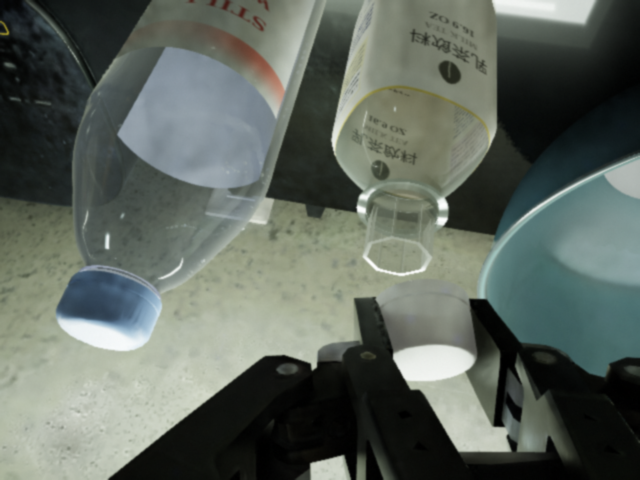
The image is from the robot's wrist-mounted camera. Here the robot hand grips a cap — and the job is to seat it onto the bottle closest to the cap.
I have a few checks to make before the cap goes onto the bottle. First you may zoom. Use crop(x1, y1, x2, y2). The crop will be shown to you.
crop(300, 200, 520, 420)
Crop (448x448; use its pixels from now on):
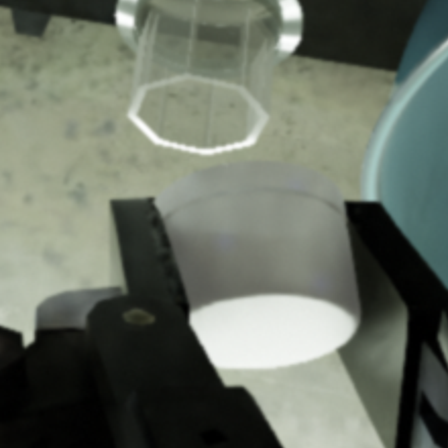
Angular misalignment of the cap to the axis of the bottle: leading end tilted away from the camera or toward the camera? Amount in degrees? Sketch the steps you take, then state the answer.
Leading end at [245, 211]
10 mm back along its center line: [252, 270]
If it were straight, that would be at [240, 270]
The difference has a component of 0.7 px toward the camera
At about 3.0 px/mm, that's 0.7 / 3.0 = 0.2 mm
Its back end leans asin(0.2 / 10) = 1° that way, so its leading end points away from the camera
So: Away, 1°
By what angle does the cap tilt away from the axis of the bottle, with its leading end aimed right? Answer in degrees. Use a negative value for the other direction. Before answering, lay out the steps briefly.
Leading end at [245, 211]
10 mm back along its center line: [252, 270]
If it were straight, that would be at [240, 270]
The difference has a component of 11.8 px right
At about 6.95 px/mm, that's 11.8 / 6.95 = 1.7 mm
Its back end leans asin(1.7 / 10) = 10° that way, so its leading end points left
So: -10
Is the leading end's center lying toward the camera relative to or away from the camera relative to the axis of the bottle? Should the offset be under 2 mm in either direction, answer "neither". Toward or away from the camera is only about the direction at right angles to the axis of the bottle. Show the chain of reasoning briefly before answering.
Leading end at [245, 211], bottle at [196, 116]
Gap along the axis ≈ 20.2 mm
Pushed straight on, it lands at [253, 102]
Its miss has a component of 19.4 px toward the camera
Scale that way ≈ 3.37 px/mm
Offset = 19.4 / 3.37 = 5.8 mm
So: Toward
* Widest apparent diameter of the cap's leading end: 194 px
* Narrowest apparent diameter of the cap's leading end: 94 px
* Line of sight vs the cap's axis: 61°
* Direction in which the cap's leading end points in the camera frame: [0.01, -0.80, 0.60]
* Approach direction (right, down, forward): [0.17, -0.81, 0.56]
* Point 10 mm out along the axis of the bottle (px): [191, 166]
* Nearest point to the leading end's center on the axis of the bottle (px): [185, 222]
